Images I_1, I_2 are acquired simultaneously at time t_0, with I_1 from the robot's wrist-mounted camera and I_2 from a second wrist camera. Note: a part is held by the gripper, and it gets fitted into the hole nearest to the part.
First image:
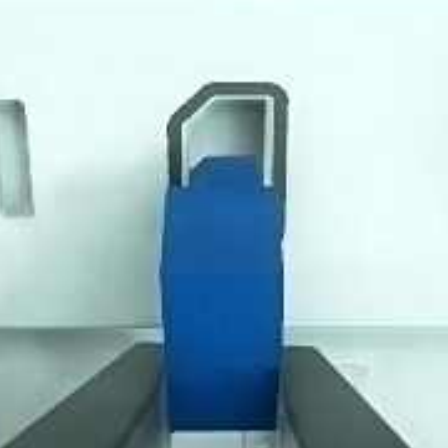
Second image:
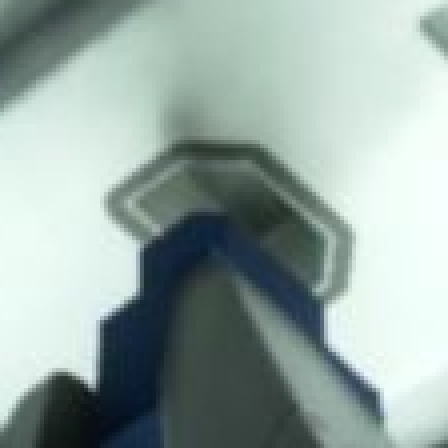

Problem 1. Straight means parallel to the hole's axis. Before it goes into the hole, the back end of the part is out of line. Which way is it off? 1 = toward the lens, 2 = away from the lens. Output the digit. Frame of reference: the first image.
2

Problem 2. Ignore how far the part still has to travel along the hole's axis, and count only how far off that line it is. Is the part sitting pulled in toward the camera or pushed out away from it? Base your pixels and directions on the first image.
Pushed out away from the camera, 1.8 mm.

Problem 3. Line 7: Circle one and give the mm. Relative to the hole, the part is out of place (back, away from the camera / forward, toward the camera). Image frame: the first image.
Back, away from the camera, 1.8 mm
